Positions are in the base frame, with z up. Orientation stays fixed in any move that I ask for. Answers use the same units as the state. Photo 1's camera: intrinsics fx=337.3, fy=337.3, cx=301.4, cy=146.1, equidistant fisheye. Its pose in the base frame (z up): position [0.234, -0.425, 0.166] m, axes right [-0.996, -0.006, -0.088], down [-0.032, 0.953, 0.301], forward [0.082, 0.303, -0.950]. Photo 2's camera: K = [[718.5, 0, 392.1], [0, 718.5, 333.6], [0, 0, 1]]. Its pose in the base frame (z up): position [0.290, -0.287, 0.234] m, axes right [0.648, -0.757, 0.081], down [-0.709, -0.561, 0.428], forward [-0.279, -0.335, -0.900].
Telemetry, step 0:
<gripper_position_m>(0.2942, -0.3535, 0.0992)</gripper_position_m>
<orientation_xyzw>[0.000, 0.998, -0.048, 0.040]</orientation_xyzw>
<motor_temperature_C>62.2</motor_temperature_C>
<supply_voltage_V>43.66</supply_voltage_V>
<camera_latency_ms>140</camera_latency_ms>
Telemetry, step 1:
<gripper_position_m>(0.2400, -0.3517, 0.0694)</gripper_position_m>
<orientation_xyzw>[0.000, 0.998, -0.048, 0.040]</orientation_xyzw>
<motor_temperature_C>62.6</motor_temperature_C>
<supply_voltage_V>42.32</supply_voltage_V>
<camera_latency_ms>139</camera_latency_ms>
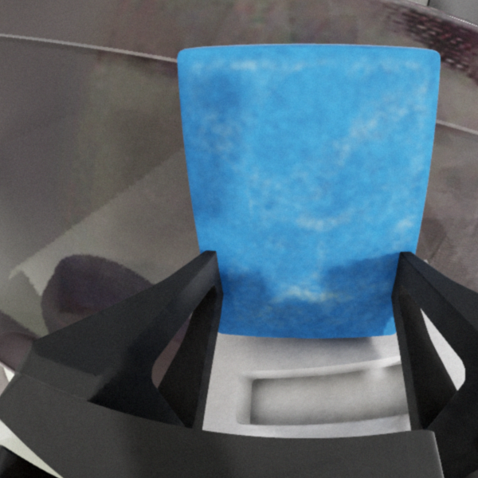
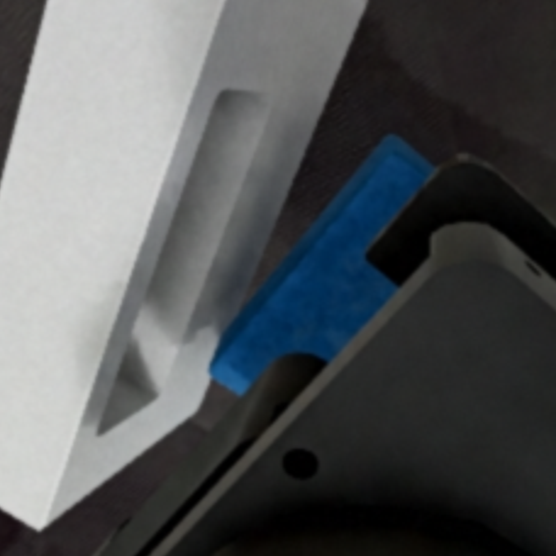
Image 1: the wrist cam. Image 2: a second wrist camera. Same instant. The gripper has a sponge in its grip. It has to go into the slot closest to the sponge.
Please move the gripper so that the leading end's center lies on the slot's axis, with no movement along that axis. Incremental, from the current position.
(-0.0068, 0.0093, 0.0285)
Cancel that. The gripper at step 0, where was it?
(0.2942, -0.3535, 0.0992)
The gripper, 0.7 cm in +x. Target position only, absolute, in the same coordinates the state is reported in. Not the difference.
(0.2470, -0.3517, 0.0694)
